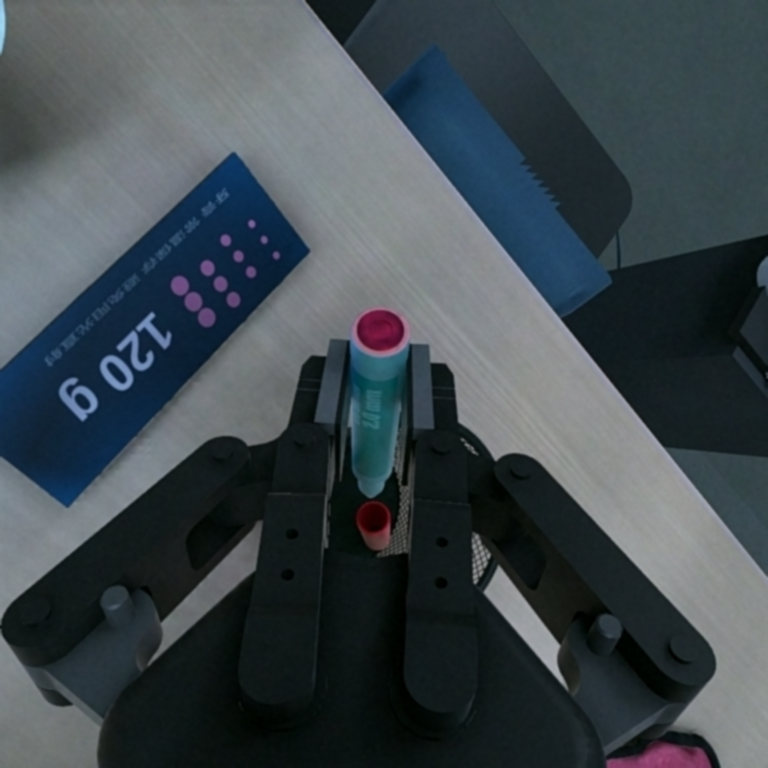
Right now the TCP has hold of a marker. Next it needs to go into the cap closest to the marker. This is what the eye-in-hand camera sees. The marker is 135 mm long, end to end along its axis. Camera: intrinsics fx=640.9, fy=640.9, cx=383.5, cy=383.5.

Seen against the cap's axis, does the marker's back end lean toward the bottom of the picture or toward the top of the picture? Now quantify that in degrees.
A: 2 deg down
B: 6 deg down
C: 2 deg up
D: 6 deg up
C

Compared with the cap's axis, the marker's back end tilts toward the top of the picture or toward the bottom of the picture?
up

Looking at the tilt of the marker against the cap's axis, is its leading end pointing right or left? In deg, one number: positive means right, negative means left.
-4

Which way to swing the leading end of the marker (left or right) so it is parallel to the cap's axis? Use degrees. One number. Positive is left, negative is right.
-4

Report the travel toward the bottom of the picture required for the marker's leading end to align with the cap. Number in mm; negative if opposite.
+2.4

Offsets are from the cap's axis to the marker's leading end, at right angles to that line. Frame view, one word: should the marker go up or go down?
down

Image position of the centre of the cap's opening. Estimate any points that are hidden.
(373, 517)

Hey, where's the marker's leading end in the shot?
(370, 494)

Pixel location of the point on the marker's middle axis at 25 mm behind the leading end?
(371, 475)

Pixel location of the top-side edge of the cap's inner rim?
(373, 503)

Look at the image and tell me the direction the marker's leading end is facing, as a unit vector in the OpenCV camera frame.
[-0.04, 0.48, 0.88]

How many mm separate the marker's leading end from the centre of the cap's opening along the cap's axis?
Unclear from nearly end-on: roughly 2 to 35 mm. A look from the side would settle it.

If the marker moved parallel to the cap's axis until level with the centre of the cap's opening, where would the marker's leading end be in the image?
(373, 512)

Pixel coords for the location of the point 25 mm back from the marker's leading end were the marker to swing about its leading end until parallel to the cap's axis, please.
(367, 477)

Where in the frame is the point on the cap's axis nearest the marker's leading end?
(369, 500)
